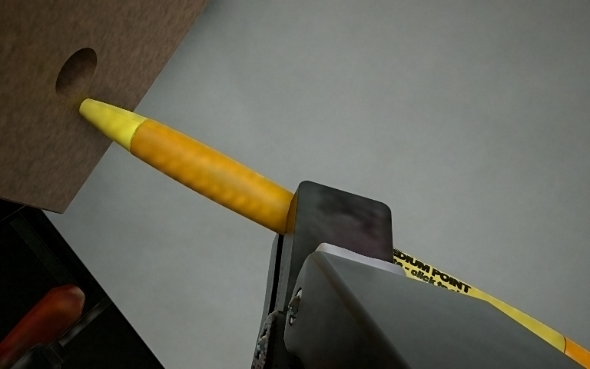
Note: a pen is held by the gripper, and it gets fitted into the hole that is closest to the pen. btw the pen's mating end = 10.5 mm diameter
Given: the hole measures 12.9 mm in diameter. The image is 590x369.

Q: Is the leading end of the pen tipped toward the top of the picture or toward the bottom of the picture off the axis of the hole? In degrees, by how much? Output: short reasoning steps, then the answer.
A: Leading end at [84, 106]
50 mm back along its center line: [270, 205]
If it were straight, that would be at [261, 219]
The difference has a component of 16.6 px toward the top of the picture
At about 4.43 px/mm, that's 16.6 / 4.43 = 3.7 mm
Its rear end leans asin(3.7 / 50) = 4° that way, so its leading end points toward the bottom of the picture
Answer: down, 4°
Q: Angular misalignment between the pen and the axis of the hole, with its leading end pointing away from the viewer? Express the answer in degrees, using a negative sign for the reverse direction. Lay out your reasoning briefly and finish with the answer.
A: Leading end at [84, 106]
50 mm back along its center line: [270, 205]
If it were straight, that would be at [261, 219]
The difference has a component of 0.8 px away from the viewer
At about 0.61 px/mm, that's 0.8 / 0.61 = 1.3 mm
Its rear end leans asin(1.3 / 50) = 1° that way, so its leading end points toward the viewer
Answer: -1
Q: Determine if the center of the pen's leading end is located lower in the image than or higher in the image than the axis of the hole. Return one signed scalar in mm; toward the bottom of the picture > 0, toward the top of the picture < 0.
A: 5.2
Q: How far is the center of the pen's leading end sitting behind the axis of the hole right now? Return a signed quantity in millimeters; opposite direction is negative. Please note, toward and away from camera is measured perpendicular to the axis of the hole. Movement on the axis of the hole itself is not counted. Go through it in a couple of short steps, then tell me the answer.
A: Leading end at [84, 106], hole at [76, 74]
Gap along the axis ≈ 0.4 mm
Pushed straight in, it lands at [82, 105]
Its miss has a component of 22.1 px away from the viewer
Scale that way ≈ 2.21 px/mm
Offset = 22.1 / 2.21 = 10.0 mm
Answer: 10.0
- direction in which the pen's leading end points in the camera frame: [-0.88, -0.47, 0.09]
